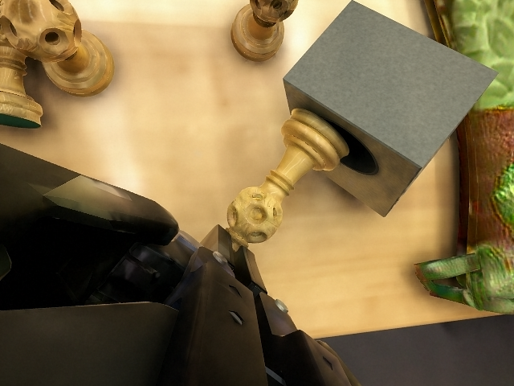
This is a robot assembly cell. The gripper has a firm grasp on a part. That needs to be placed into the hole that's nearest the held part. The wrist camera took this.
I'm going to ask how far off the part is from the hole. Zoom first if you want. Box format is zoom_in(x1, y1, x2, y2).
zoom_in(220, 110, 440, 330)
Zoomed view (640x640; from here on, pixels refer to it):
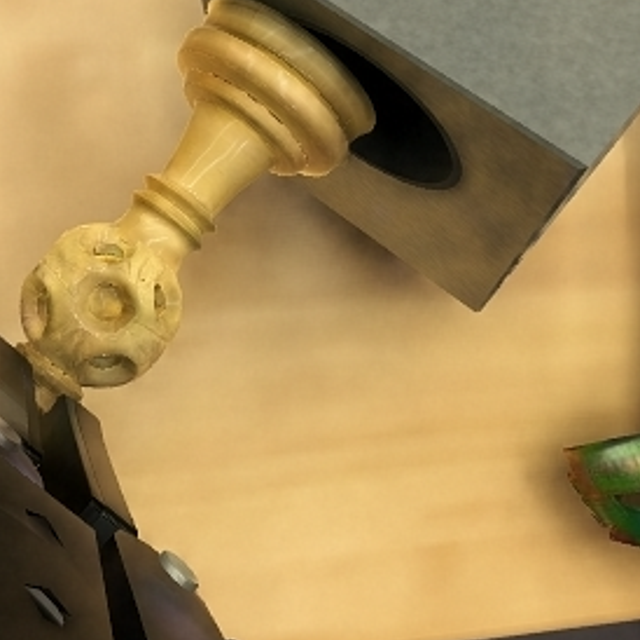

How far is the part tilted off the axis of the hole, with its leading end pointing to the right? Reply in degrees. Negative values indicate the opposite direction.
-1

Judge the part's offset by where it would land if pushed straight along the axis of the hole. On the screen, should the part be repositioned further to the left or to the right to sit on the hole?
It should be repositioned further to the right.

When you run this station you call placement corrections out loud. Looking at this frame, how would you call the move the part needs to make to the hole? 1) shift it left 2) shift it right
2

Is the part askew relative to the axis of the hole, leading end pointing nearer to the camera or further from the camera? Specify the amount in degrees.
1 deg further
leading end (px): (289, 66)
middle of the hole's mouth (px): (351, 105)
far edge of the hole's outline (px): (325, 130)
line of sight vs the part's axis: 70 deg
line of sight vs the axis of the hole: 71 deg
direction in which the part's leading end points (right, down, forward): [0.63, -0.77, 0.10]
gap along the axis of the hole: 0.9 mm
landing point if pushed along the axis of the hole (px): (293, 61)
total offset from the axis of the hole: 10.2 mm
